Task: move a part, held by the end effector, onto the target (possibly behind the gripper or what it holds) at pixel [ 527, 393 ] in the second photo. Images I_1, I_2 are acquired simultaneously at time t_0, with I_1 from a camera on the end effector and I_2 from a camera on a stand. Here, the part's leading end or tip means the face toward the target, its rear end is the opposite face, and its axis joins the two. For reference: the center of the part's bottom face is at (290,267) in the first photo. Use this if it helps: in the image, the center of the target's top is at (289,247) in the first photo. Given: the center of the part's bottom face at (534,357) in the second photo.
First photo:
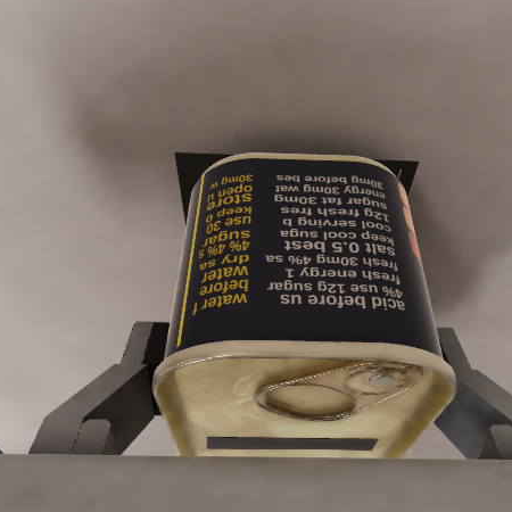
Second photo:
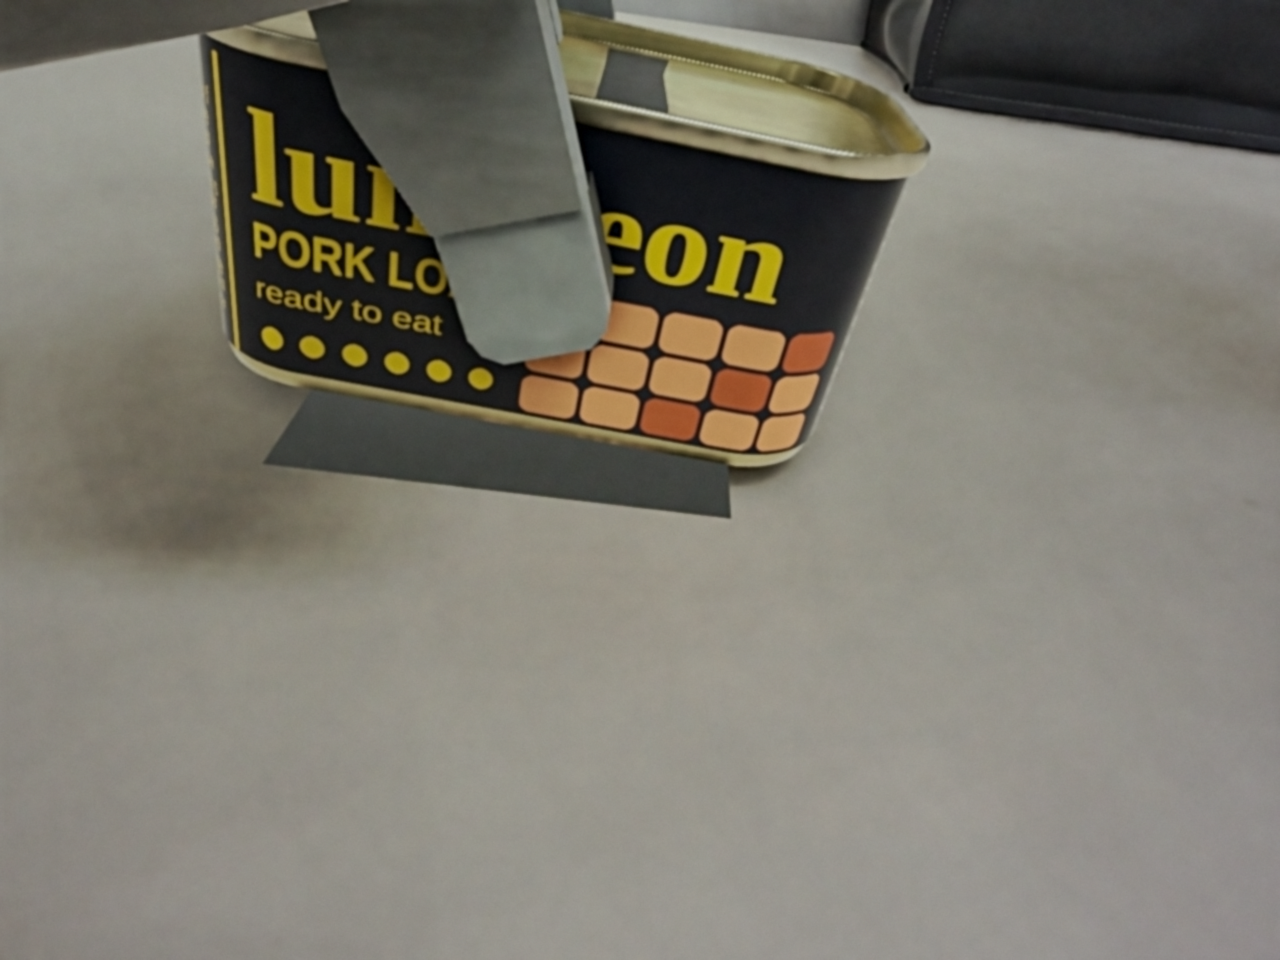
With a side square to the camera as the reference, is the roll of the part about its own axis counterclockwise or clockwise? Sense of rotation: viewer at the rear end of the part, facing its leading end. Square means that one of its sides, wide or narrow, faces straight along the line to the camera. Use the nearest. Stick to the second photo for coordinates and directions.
Clockwise
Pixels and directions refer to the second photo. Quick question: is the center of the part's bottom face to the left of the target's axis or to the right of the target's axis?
Right
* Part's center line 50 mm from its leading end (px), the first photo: (293,445)
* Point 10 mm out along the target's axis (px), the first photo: (289,274)
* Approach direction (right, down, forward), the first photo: [0.00, -0.76, 0.65]
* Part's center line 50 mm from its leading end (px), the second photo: (578,50)
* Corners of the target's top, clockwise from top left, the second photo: (372,295), (721,342), (734,524), (259,463)
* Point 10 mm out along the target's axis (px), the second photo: (530,342)
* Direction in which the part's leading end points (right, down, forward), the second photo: [-0.19, 0.81, 0.56]
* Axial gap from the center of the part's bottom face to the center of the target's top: 7.0 mm
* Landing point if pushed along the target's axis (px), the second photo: (531,393)
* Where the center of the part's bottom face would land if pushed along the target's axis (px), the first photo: (290,249)
